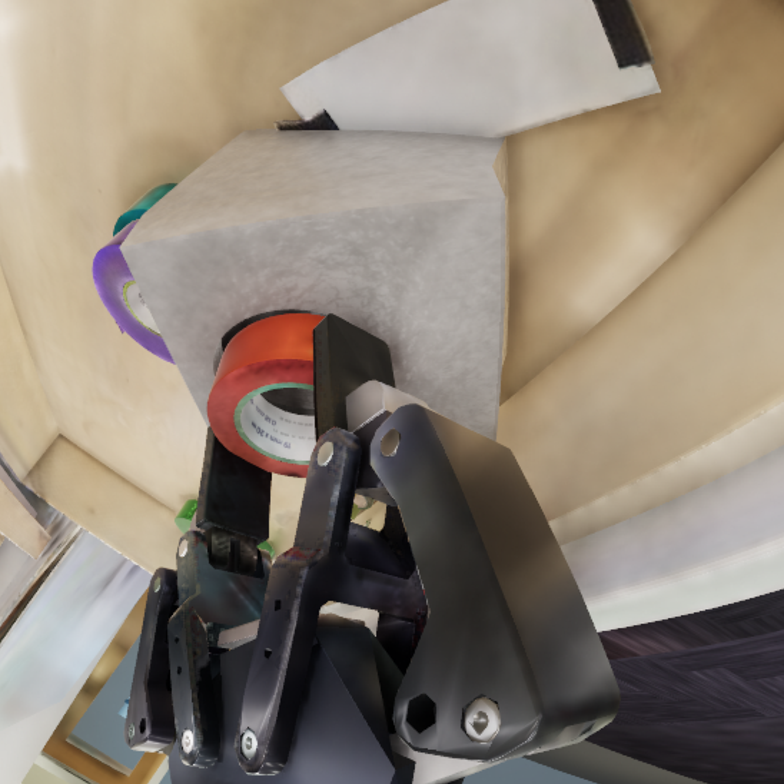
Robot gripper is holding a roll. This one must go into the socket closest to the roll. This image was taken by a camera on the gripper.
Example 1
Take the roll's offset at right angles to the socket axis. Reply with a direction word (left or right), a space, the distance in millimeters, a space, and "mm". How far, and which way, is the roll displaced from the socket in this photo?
right 2 mm
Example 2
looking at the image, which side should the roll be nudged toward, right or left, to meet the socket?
left
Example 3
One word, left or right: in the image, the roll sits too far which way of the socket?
right
